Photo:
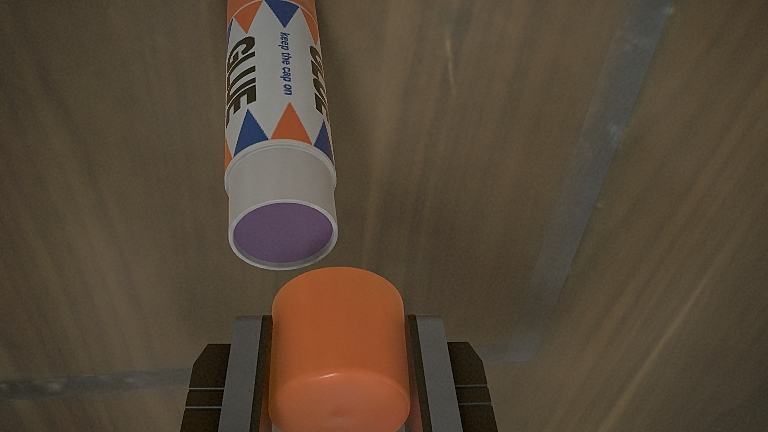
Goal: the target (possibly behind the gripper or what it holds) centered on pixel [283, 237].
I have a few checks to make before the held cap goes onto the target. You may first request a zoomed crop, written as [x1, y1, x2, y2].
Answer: [110, 62, 480, 432]
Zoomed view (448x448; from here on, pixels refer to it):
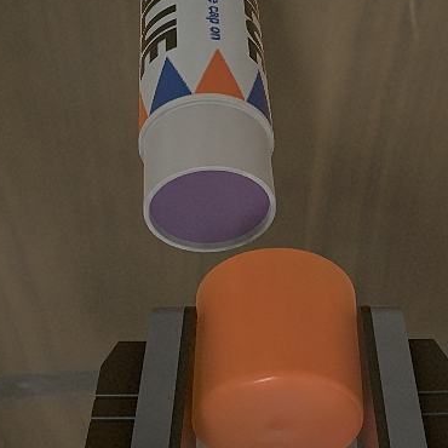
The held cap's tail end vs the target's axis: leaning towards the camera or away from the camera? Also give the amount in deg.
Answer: Towards, 5°
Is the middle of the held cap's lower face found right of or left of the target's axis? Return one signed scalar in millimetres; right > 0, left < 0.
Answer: 10.4
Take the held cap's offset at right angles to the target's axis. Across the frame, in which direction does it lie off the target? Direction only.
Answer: right
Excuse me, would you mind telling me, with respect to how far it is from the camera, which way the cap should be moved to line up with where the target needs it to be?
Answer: Farther from the camera
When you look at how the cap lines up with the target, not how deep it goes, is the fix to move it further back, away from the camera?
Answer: Yes
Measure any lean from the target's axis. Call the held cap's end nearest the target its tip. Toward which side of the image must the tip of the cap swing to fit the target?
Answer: Left
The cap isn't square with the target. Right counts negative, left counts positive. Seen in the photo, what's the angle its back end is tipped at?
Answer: 4°
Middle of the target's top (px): [210, 212]
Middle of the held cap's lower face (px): [276, 300]
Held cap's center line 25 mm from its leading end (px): [278, 429]
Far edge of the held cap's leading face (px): [277, 348]
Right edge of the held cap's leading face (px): [355, 297]
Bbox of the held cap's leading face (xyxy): [196, 247, 354, 348]
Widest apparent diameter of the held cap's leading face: 159 px
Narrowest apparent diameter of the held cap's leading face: 101 px
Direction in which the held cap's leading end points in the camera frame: [-0.06, -0.69, 0.72]
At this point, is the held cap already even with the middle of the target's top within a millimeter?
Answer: No
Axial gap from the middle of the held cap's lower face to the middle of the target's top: 23.0 mm
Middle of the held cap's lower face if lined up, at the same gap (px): [216, 313]
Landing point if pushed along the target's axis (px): [265, 200]
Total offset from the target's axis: 10.6 mm
